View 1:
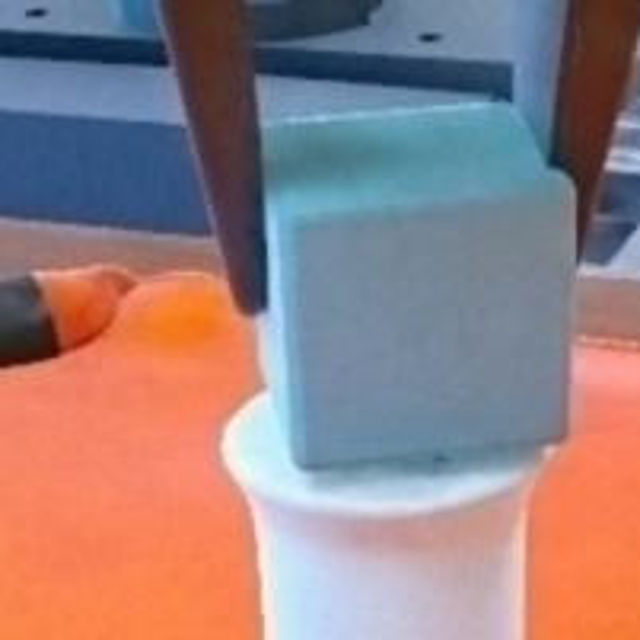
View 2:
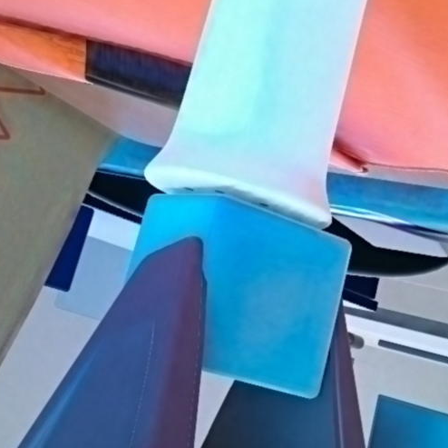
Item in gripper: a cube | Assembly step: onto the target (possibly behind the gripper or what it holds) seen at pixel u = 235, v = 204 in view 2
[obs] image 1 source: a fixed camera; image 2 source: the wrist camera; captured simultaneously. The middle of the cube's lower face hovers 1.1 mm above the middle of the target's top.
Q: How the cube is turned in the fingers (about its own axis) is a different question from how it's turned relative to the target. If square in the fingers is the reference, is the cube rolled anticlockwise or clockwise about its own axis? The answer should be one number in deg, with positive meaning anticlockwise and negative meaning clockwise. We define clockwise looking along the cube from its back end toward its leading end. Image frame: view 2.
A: 5
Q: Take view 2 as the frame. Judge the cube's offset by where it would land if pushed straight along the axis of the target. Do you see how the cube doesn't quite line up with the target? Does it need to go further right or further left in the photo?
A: It needs to go further left.
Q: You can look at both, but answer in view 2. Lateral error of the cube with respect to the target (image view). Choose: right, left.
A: Right
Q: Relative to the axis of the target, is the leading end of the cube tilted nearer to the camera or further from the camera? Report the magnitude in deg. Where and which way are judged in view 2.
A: 0°
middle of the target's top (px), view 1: (387, 426)
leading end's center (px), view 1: (410, 407)
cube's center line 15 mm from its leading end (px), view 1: (405, 242)
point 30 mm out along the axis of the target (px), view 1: (374, 80)
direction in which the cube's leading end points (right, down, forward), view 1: [0.03, 0.82, 0.56]
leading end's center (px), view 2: (248, 215)
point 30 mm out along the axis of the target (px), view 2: (180, 407)
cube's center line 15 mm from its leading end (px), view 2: (222, 314)
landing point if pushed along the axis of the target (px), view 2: (250, 209)
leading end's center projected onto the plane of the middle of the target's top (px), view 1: (410, 418)
